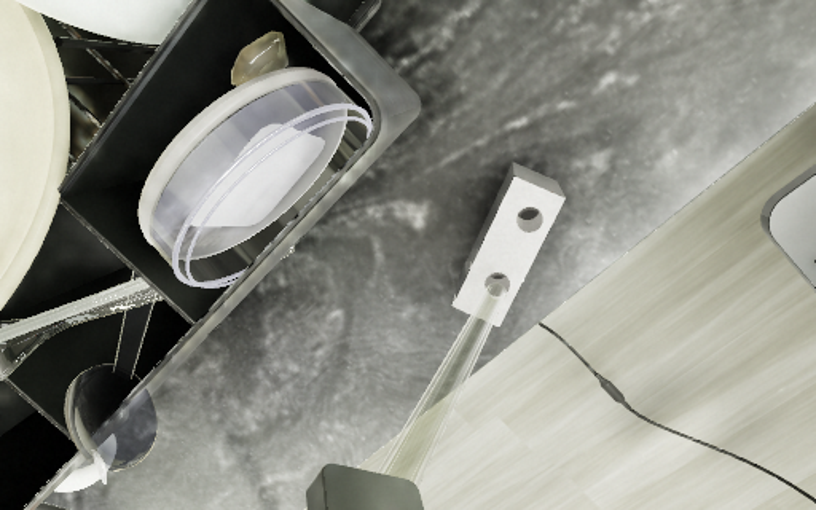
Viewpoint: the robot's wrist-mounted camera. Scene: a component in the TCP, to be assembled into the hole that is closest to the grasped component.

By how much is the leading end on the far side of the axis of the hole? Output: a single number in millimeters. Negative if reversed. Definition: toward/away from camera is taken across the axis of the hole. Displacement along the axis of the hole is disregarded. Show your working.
Leading end at (496, 292), hole at (497, 284)
Gap along the axis ≈ 5.6 mm
Pushed straight in, it lands at (496, 288)
Its miss has a component of 3.7 px away from the camera
Scale that way ≈ 1.92 px/mm
Offset = 3.7 / 1.92 = 1.9 mm
Final answer: 1.9
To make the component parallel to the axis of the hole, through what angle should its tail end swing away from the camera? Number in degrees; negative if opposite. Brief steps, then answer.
Leading end at (496, 292)
50 mm back along its center line: (478, 326)
If it were straight, that would be at (494, 335)
The difference has a component of 8.2 px towards the camera
At about 2.31 px/mm, that's 8.2 / 2.31 = 3.5 mm
Its tail end leans asin(3.5 / 50) = 4° that way, so its leading end points away from the camera
Final answer: 4
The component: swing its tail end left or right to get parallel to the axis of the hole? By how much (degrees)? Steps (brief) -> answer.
Leading end at (496, 292)
50 mm back along its center line: (478, 326)
If it were straight, that would be at (494, 335)
The difference has a component of 16.4 px left
At about 2.54 px/mm, that's 16.4 / 2.54 = 6.5 mm
Its tail end leans asin(6.5 / 50) = 7° that way, so its leading end points right
Final answer: 7 degrees right
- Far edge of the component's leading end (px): (496, 301)
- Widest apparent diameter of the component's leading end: 20 px
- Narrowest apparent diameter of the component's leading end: 19 px
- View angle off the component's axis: 18 degrees
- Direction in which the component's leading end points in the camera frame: [0.29, -0.21, 0.93]
